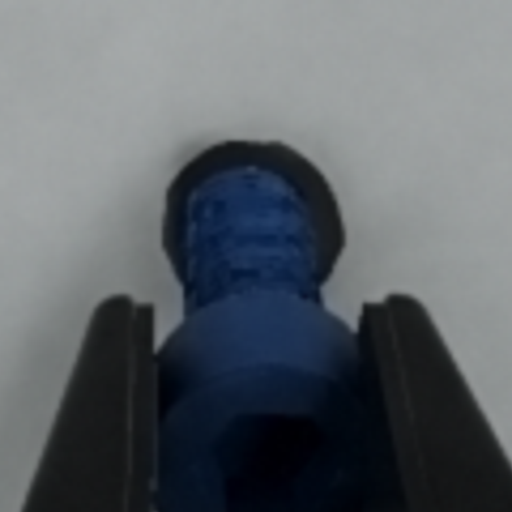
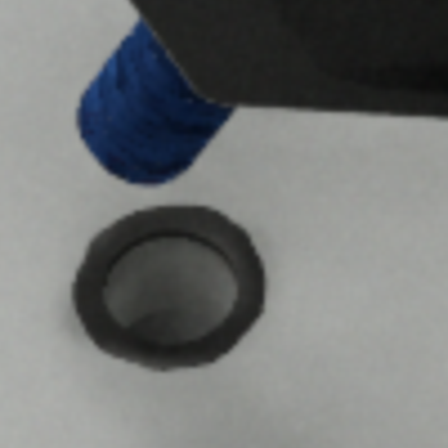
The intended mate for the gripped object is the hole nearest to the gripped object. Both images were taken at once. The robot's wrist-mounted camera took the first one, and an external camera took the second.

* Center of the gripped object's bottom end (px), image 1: (243, 221)
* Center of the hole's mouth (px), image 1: (251, 228)
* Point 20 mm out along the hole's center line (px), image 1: (248, 252)
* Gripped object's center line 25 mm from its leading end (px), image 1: (255, 429)
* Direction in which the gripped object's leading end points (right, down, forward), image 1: [-0.03, -0.35, 0.94]
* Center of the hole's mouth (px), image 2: (170, 286)
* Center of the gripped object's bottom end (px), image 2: (134, 132)
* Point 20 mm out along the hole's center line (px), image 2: (162, 119)
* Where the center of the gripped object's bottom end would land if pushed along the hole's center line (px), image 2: (143, 284)
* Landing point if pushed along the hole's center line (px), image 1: (247, 203)

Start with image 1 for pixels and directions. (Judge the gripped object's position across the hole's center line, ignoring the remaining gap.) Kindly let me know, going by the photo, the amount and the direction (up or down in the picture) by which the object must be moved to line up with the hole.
Down, 1.8 mm

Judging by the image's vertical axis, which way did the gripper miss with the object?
Up

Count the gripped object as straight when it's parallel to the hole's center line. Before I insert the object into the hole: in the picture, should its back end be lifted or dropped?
Lifted

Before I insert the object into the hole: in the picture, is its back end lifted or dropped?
Dropped

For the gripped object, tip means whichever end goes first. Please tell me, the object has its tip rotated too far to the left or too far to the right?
Too far to the left.
